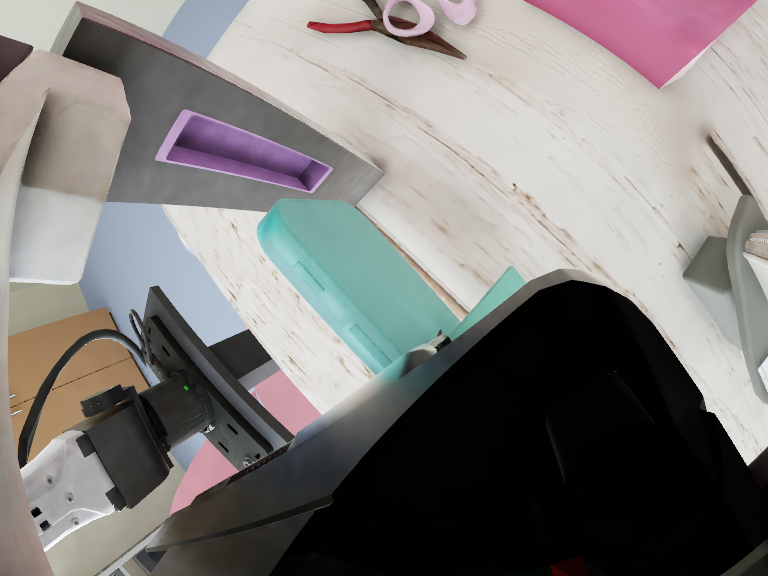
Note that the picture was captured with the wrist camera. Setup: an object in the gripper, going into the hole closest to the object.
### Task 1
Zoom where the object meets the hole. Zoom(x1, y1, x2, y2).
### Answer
zoom(50, 70, 420, 440)
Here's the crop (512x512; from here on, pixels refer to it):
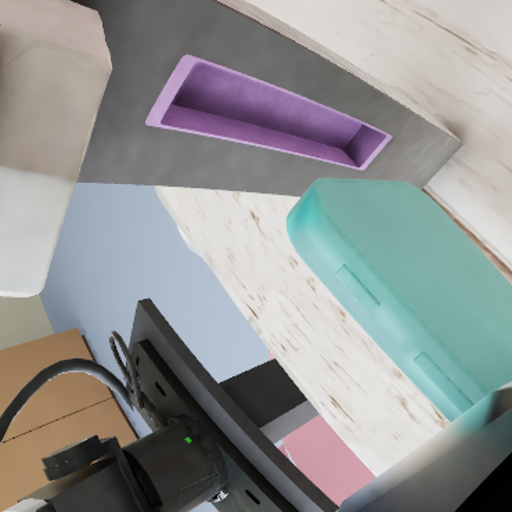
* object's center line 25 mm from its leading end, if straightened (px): [422, 258]
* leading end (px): [360, 191]
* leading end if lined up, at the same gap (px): [345, 176]
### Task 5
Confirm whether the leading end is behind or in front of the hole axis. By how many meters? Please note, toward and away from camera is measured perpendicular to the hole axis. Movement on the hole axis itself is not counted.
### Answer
behind, 0.013 m
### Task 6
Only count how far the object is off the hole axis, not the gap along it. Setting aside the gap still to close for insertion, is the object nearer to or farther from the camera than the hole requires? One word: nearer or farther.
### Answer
farther
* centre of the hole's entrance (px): [300, 127]
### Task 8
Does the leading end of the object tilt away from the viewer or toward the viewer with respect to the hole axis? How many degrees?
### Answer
toward, 7°
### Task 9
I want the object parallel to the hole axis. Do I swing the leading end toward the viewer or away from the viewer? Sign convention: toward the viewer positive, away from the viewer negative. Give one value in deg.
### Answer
-7
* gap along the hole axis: 0.020 m
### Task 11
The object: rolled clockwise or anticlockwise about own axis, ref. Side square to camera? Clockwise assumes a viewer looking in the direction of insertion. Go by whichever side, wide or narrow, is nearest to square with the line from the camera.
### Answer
anticlockwise
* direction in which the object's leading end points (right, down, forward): [-0.68, -0.74, -0.03]
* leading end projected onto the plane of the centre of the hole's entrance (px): [318, 146]
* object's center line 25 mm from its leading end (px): [423, 260]
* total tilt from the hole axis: 7°
